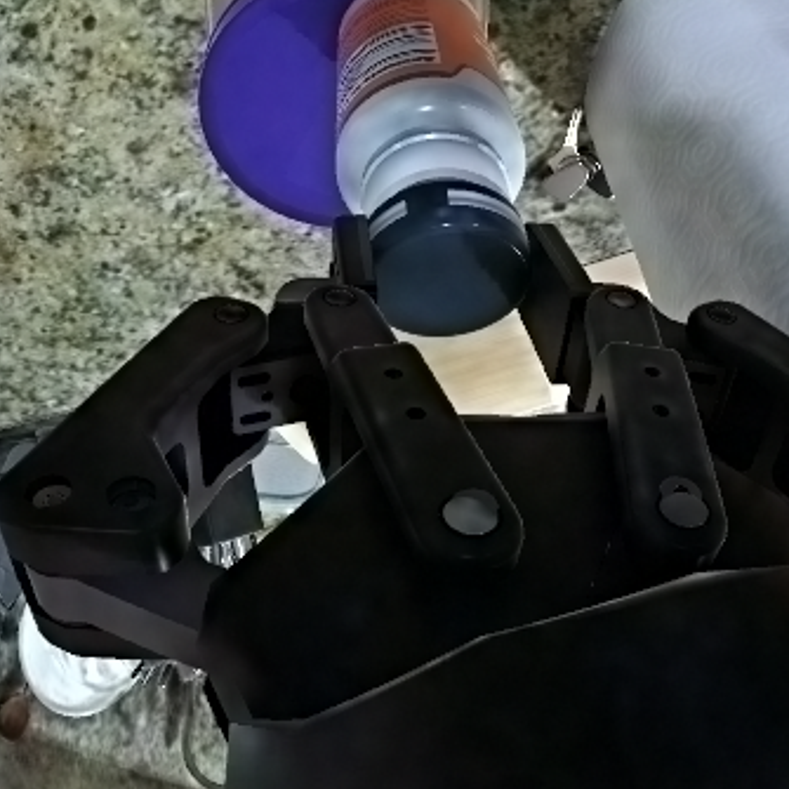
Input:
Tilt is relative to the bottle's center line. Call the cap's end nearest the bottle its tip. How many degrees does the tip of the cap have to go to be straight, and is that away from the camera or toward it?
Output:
5°, away from the camera
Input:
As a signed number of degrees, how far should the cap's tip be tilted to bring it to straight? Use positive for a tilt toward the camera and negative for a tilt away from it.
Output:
-5°
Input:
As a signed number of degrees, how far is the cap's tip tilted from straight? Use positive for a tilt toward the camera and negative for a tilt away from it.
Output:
+5°
